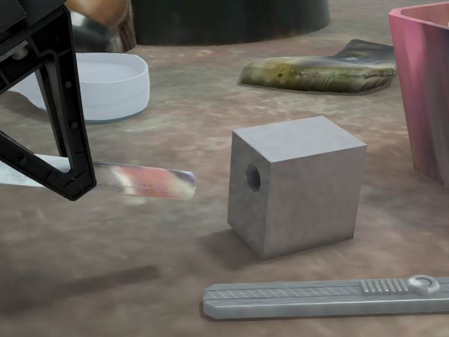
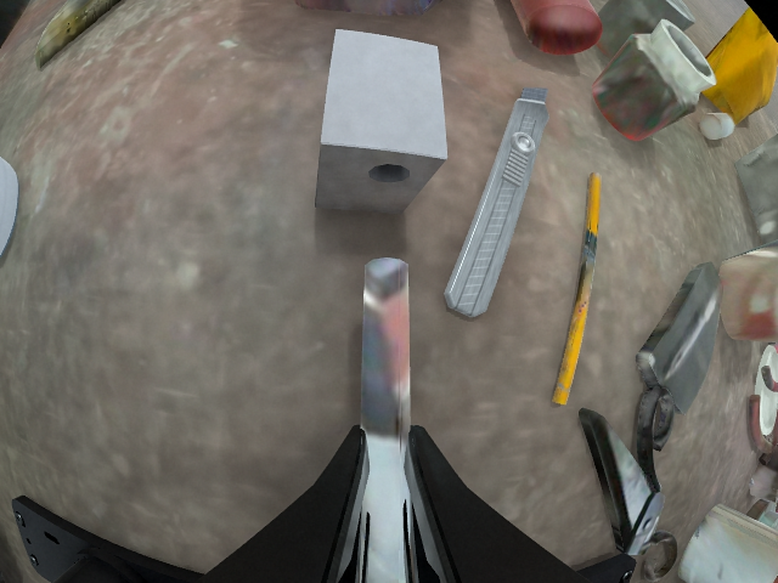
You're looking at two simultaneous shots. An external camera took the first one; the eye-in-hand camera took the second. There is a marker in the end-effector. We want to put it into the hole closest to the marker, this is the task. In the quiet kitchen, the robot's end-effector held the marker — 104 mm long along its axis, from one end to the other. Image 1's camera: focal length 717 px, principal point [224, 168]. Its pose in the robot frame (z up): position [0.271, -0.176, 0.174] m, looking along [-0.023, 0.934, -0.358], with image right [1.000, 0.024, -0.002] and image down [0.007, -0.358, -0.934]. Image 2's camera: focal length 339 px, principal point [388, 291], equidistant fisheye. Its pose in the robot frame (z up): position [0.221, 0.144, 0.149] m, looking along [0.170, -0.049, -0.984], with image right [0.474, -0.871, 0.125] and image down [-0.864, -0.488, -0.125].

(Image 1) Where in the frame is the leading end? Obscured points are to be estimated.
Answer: [189, 186]
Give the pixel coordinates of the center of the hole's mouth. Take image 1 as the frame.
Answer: [253, 178]
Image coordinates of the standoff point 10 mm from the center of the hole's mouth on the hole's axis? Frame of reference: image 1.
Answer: [235, 181]
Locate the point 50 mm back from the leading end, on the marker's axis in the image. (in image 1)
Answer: [89, 176]
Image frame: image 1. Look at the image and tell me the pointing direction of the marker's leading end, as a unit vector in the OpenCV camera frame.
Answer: [0.87, 0.10, 0.47]
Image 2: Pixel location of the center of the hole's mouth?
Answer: [389, 173]
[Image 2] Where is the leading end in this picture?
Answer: [386, 267]
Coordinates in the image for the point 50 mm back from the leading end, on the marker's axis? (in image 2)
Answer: [385, 427]
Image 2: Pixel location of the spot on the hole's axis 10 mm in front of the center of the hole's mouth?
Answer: [389, 199]
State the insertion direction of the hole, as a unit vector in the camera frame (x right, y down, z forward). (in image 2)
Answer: [0.01, -0.99, 0.13]
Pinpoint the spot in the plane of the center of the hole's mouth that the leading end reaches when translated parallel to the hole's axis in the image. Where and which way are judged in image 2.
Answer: [387, 171]
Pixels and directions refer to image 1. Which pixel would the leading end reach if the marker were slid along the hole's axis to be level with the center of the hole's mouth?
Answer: [252, 174]
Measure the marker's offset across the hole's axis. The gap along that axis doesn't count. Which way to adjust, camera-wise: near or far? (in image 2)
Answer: Far.
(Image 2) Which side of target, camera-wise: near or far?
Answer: Near.
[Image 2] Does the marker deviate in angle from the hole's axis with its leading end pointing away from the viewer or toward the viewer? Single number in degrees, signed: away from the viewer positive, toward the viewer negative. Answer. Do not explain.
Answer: +15.7
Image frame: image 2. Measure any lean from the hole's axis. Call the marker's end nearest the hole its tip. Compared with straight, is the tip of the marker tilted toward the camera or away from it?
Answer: The tip is tilted 15.7° away from the camera.
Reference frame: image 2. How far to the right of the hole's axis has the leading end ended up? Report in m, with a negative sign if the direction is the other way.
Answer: -0.001
